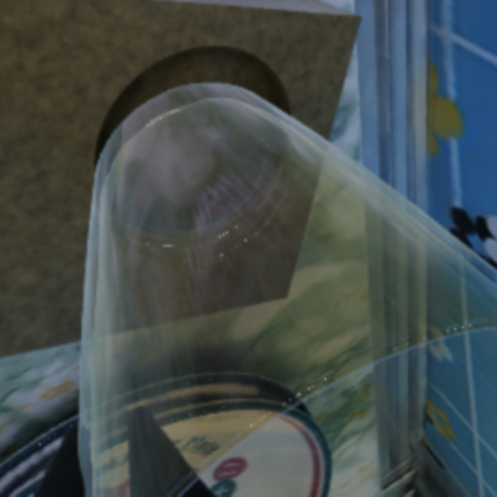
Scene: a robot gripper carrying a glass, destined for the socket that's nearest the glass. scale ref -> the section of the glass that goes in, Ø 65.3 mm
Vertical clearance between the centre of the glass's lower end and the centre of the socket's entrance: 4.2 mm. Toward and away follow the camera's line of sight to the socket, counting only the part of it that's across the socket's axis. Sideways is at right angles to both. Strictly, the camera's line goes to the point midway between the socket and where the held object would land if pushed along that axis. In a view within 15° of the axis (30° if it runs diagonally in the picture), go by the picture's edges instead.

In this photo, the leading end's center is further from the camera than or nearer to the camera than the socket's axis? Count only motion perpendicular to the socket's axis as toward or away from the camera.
further
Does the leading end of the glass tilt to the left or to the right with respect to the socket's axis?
right
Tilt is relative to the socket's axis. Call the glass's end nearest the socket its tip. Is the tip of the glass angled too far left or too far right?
Too far right
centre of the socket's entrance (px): [200, 145]
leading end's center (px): [194, 169]
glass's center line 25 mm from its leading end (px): [220, 224]
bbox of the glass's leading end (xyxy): [95, 80, 283, 246]
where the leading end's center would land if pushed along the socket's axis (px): [189, 162]
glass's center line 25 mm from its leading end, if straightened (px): [229, 219]
